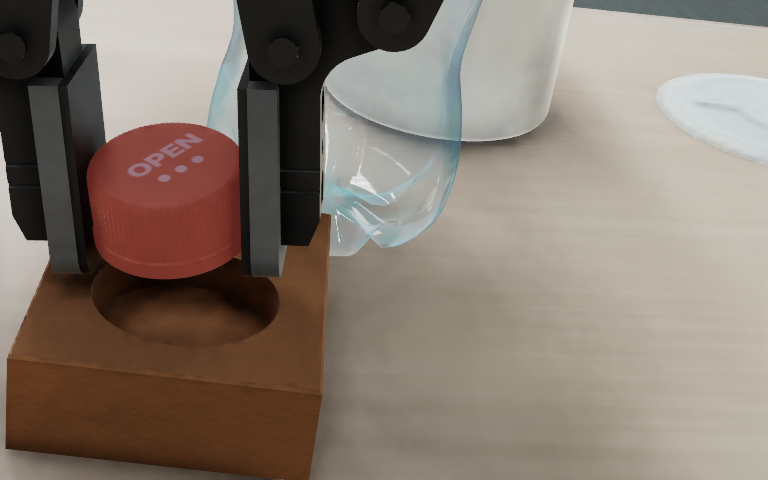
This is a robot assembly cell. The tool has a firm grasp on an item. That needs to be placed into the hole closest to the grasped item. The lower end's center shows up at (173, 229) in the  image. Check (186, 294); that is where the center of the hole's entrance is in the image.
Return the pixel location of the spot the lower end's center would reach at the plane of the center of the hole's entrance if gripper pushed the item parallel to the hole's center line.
(169, 281)
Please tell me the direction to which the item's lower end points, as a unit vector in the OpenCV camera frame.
[-0.01, 0.78, 0.62]
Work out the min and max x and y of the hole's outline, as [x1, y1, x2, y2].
[91, 247, 279, 346]
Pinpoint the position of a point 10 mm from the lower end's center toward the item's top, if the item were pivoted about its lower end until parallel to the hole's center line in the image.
(177, 181)
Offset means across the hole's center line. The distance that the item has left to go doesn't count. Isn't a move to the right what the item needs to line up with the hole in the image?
Yes
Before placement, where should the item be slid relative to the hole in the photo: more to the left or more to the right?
It should be slid more to the right.
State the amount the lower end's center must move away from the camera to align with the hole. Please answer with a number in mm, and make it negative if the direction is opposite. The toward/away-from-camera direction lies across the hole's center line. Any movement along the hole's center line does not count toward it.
-4.0
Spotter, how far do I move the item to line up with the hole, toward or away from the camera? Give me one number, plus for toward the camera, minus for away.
+4.0 mm
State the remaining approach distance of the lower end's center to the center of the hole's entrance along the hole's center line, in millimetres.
11.3 mm
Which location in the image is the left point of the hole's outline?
(91, 286)
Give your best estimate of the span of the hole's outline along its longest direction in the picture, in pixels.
189 px
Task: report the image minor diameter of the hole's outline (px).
98 px
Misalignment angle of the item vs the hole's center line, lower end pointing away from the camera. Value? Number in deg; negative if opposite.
9
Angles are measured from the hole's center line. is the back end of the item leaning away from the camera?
no
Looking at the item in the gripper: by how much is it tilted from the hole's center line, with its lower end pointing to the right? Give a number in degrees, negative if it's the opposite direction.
9
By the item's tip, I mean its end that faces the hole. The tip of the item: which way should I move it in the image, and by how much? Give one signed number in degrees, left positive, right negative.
9°
